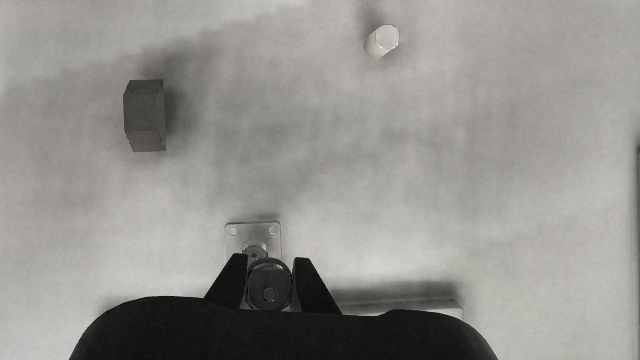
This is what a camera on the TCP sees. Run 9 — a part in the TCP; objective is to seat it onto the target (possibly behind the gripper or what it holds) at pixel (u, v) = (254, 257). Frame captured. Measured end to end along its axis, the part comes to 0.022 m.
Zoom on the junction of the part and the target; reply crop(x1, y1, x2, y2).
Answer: crop(200, 220, 310, 330)
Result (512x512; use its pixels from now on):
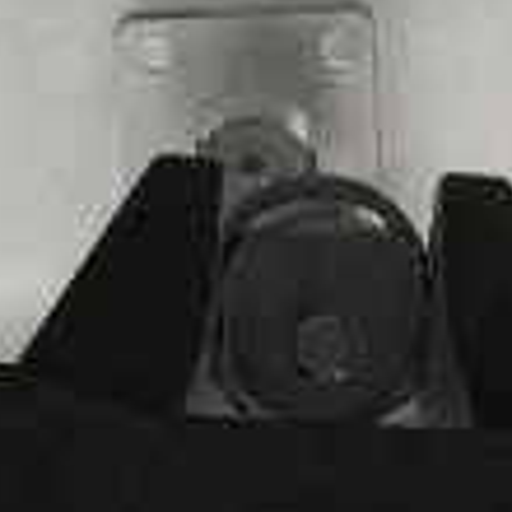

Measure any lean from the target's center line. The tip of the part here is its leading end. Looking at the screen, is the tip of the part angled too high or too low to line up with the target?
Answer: Too low

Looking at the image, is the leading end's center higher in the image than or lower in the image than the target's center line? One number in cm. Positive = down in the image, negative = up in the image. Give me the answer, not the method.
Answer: 0.63

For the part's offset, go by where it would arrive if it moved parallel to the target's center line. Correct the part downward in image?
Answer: No
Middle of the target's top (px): [252, 176]
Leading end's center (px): [314, 289]
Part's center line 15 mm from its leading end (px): [320, 328]
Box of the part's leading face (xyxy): [196, 172, 431, 406]
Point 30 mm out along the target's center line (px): [260, 262]

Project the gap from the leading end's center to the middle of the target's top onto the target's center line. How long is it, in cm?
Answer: Hard to tell from nearly end-on: roughly 0.00 to 1.20 cm. A look from the side would settle it.
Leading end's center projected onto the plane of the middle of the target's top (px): [311, 273]
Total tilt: 3 degrees
